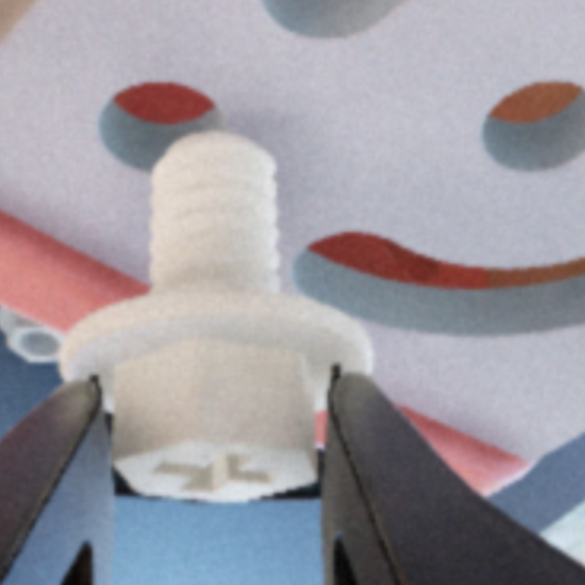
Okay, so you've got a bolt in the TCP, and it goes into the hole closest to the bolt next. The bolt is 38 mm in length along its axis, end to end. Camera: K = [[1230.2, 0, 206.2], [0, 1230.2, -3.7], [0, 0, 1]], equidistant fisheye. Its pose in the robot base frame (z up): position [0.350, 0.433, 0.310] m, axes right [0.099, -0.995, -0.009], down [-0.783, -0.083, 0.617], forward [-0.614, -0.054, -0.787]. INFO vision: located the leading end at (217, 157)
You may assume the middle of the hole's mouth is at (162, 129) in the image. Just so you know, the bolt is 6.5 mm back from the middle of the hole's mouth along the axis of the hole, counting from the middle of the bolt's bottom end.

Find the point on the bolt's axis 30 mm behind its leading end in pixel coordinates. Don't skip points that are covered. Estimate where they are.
(220, 398)
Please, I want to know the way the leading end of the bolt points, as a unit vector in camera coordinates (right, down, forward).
[-0.01, -0.77, 0.64]
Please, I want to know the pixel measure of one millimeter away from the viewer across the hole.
5.9
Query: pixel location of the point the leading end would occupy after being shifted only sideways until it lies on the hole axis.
(160, 168)
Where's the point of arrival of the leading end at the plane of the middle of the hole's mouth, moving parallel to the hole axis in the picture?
(217, 118)
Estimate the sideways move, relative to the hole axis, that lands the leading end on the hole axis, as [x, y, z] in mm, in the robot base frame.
[-2.6, 6.4, 0.0]
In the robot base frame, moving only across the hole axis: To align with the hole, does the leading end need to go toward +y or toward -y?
+y
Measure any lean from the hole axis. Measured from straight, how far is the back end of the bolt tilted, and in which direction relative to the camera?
12°, away from the camera
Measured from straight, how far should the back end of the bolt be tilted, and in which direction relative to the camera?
12°, toward the camera
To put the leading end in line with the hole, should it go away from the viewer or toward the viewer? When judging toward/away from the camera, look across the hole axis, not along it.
Away
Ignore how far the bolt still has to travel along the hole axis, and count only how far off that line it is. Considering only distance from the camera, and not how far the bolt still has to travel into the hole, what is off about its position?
It is too close to the camera
